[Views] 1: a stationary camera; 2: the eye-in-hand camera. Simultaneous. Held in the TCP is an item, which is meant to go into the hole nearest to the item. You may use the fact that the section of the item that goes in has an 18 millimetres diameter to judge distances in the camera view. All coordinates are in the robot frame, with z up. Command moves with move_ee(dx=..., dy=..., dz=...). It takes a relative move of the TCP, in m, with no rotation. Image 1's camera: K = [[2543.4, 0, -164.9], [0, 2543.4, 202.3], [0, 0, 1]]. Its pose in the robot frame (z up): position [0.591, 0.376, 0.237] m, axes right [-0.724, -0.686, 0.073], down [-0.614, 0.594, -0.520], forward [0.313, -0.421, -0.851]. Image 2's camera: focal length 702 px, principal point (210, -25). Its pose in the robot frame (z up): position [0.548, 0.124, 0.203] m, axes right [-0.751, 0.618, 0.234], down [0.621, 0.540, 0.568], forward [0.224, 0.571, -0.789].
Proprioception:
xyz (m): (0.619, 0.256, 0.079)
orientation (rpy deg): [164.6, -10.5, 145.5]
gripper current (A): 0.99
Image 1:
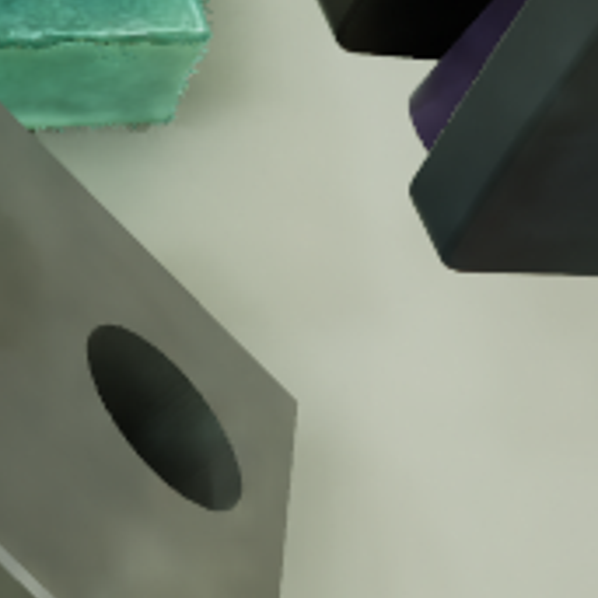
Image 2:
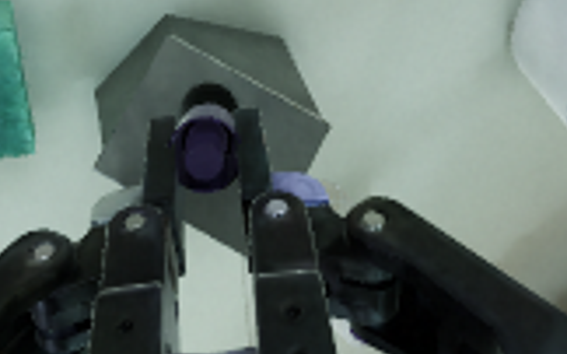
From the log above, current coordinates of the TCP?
(0.619, 0.256, 0.079)
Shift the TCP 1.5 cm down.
move_ee(dx=0.000, dy=0.000, dz=-0.015)
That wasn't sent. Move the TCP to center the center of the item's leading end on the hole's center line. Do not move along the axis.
move_ee(dx=0.000, dy=-0.002, dz=-0.002)
